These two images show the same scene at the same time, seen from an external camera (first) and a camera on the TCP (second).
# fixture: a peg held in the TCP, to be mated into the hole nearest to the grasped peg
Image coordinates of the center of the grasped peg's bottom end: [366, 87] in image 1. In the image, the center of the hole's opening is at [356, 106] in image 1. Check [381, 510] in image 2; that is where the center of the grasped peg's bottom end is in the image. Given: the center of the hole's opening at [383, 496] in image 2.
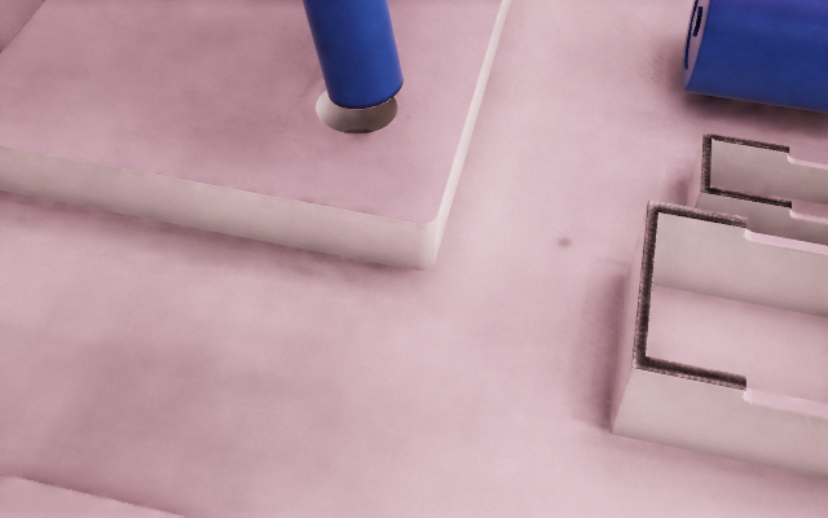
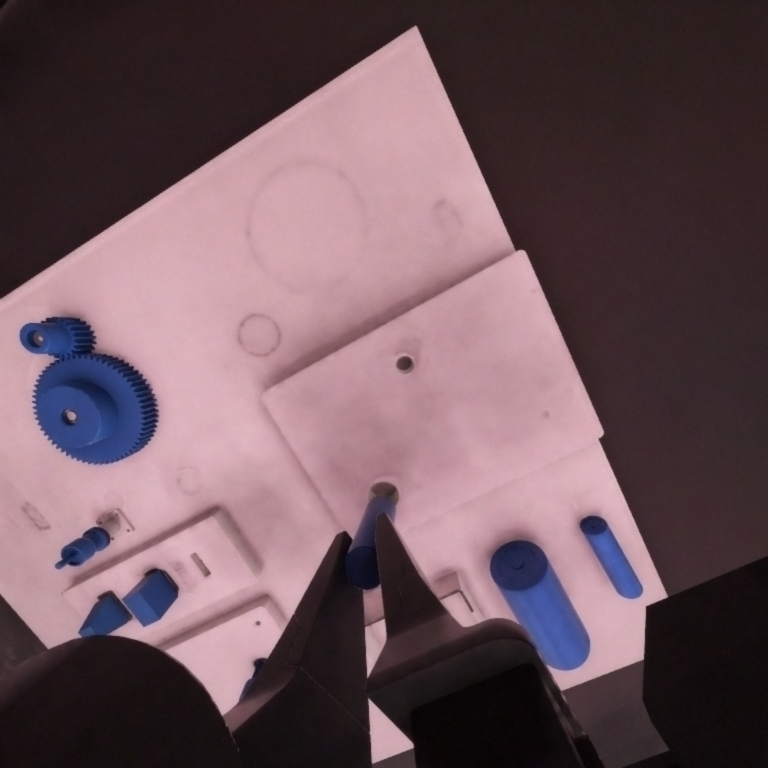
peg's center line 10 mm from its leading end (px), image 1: [356, 46]
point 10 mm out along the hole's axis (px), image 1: [356, 68]
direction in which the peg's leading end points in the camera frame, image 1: [0.16, 0.70, 0.70]
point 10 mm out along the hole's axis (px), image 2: [383, 506]
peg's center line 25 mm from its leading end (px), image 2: [374, 534]
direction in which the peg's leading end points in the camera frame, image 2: [0.11, 0.00, 0.99]
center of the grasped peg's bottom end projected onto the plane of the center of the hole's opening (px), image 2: [381, 502]
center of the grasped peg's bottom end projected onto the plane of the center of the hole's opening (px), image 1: [366, 116]
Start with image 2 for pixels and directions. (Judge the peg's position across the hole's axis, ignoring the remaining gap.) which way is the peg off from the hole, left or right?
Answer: left
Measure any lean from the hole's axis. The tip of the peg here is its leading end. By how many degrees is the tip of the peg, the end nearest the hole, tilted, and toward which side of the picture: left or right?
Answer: 5° to the right
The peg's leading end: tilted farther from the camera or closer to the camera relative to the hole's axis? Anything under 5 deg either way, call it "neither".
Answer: farther
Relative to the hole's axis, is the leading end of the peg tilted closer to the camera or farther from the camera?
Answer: farther
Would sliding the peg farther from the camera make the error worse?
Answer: Yes
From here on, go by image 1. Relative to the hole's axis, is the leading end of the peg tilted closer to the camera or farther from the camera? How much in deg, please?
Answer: 4 deg closer
